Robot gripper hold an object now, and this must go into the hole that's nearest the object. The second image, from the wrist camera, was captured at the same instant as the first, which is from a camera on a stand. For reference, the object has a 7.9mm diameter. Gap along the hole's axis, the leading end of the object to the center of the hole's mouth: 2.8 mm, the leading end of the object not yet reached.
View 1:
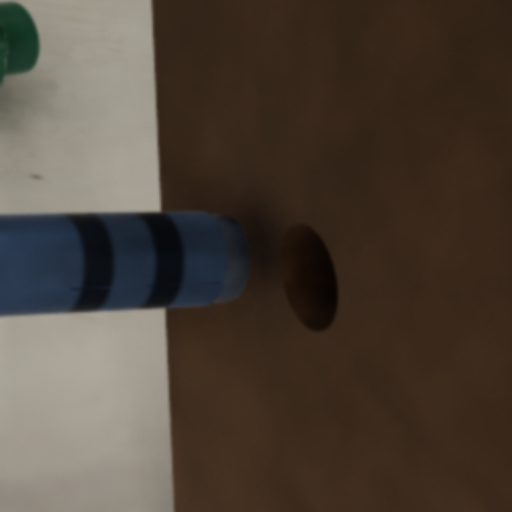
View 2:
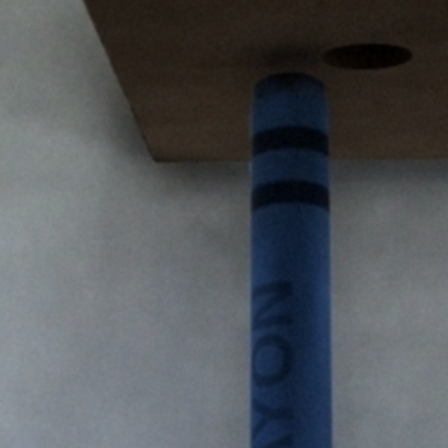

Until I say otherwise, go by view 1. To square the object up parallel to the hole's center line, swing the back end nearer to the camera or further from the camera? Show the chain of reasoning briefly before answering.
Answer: If it were straight, the object would be seen about 65° from end-on
It's seen about 60° from end-on
Its back end leans 65 - 60 = 5° nearer to the camera, so its leading end points further from the camera
Answer: Further
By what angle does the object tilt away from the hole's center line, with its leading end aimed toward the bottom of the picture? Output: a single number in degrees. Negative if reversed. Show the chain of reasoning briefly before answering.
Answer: Leading end at [229, 257]
10 mm back along its center line: [114, 261]
If it were straight, that would be at [112, 280]
The difference has a component of 18.5 px toward the top of the picture
At about 12.4 px/mm, that's 18.5 / 12.4 = 1.5 mm
Its back end leans asin(1.5 / 10) = 9° that way, so its leading end points toward the bottom of the picture
Answer: 9
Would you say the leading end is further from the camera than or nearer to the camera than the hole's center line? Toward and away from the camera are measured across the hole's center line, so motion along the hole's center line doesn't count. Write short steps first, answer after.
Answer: View 1: leading end at [229, 257], hole at [308, 277]
View 2: leading end at [289, 85], hole at [366, 56]
Let g be the gap along the axis, d the offset away from view 1's camera, and s the offset downward in view 1
s ≈ -3.0 mm
In view 1 it looks 5.8 mm out along the axis: 0.89 g + 0.46 d = 5.8
In view 2 it looks -7.7 mm across the axis (right is positive): -0.93 d + 0.37 s = -7.7
Solving: g = 2.9 mm, d = 7.1 mm
Answer: Further
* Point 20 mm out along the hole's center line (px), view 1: [65, 329]
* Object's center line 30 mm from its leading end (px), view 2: [290, 366]
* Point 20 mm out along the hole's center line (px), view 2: [365, 250]
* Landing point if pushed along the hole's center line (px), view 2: [289, 58]
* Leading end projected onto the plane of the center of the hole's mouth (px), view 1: [261, 251]
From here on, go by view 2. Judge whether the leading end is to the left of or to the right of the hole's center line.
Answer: Left
